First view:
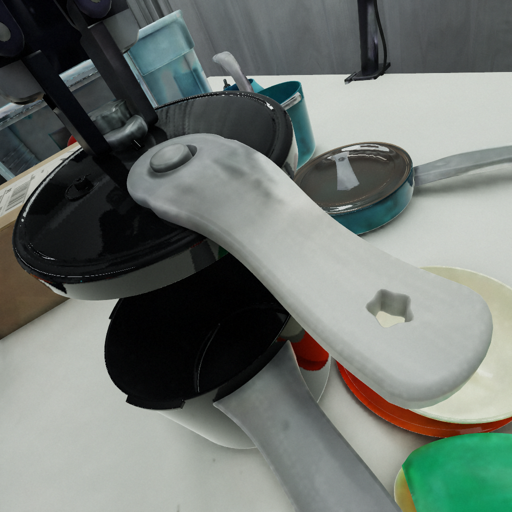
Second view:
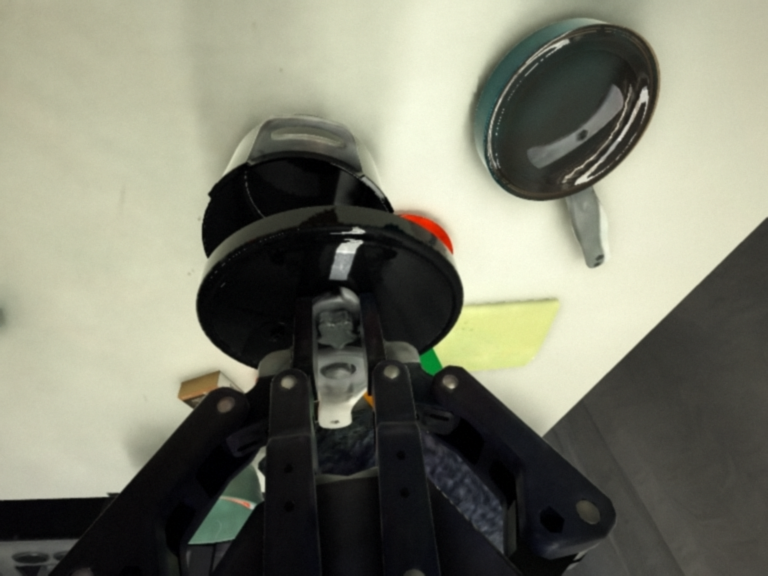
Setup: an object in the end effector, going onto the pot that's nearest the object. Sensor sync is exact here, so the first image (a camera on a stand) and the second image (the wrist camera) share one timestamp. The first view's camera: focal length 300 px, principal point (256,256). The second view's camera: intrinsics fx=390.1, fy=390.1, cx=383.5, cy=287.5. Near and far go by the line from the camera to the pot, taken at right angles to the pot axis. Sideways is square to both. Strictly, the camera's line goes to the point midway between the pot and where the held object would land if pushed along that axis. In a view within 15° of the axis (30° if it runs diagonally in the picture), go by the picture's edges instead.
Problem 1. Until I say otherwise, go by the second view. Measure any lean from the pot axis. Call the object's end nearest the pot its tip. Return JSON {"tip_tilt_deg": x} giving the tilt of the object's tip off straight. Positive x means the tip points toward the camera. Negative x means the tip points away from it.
{"tip_tilt_deg": 9}
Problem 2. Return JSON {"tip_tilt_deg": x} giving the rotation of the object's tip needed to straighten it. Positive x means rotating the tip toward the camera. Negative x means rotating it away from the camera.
{"tip_tilt_deg": -9}
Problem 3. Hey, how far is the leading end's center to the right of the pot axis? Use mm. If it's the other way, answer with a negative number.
17.6
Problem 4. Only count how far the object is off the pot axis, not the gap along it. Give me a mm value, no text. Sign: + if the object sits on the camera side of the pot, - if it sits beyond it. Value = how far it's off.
7.7
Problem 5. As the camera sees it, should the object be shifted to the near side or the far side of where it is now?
the far side
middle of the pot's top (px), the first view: (198,291)
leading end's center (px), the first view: (162,183)
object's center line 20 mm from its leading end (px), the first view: (137,143)
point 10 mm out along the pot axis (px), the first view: (188,279)
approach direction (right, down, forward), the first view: [0.37, 0.69, 0.62]
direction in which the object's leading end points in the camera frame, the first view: [0.27, 0.63, 0.73]
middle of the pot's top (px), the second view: (302,248)
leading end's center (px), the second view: (335,302)
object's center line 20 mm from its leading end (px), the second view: (337,337)
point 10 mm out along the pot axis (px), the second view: (302,258)
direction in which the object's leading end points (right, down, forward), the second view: [-0.11, -0.78, 0.62]
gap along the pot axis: 54.8 mm
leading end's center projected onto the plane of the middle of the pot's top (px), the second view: (332,238)
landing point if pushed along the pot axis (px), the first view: (217,265)
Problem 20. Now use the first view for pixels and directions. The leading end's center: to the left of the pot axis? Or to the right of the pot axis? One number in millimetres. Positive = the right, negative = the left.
16.8
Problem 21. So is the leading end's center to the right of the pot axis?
yes
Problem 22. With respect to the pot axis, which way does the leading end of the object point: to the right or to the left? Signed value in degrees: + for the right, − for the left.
-1
